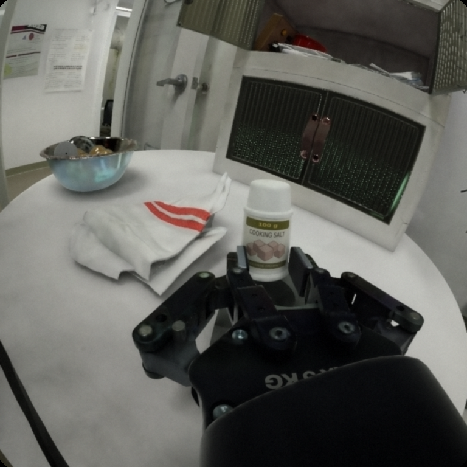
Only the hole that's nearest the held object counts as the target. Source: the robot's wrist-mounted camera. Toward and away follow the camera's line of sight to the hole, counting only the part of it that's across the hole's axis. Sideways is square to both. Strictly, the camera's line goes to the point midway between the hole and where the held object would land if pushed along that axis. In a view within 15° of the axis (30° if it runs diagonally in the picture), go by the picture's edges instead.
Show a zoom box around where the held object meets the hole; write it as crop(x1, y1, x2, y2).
crop(190, 140, 390, 340)
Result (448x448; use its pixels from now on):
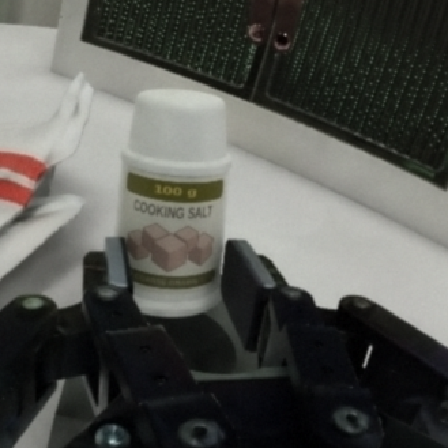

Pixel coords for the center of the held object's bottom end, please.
(163, 285)

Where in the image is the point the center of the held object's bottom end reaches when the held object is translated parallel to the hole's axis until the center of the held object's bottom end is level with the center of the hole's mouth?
(151, 321)

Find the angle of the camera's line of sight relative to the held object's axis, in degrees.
61

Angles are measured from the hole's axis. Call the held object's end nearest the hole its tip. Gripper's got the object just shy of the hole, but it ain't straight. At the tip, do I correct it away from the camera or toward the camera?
Away

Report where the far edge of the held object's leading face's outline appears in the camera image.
(176, 260)

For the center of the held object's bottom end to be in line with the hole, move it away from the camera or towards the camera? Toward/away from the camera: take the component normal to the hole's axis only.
towards

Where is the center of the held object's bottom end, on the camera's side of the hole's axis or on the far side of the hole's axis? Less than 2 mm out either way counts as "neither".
far side

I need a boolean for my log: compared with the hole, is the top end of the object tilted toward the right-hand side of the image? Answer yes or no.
no

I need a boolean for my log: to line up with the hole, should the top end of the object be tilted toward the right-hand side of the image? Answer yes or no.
yes

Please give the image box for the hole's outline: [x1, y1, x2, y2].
[113, 300, 236, 394]

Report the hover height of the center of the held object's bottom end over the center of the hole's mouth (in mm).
18.3

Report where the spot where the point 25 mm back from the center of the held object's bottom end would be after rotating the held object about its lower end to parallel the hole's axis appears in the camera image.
(182, 230)

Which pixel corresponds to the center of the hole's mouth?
(176, 343)

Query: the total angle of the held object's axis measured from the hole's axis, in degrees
13
